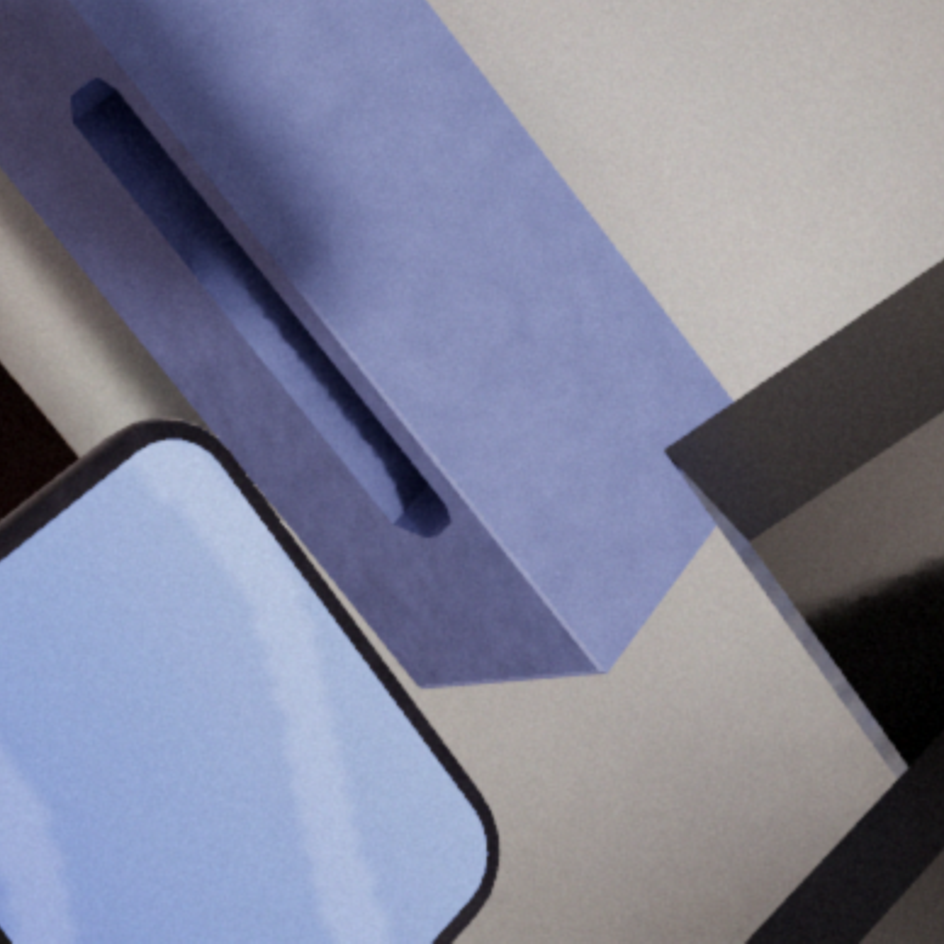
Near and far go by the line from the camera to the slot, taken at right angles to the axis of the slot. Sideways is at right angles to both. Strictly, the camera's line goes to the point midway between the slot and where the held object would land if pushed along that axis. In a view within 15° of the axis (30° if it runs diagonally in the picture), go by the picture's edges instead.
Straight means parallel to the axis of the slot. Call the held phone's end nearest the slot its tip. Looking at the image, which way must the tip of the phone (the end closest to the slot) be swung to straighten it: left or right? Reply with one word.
left
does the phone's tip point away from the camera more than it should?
no
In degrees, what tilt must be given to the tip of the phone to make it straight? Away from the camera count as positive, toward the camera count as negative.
+4°
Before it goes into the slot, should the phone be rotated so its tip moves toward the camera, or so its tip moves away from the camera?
It should be rotated so its tip moves away from the camera.
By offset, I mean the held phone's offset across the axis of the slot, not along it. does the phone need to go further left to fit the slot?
yes
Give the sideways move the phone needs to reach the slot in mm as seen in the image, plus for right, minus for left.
-34.7 mm
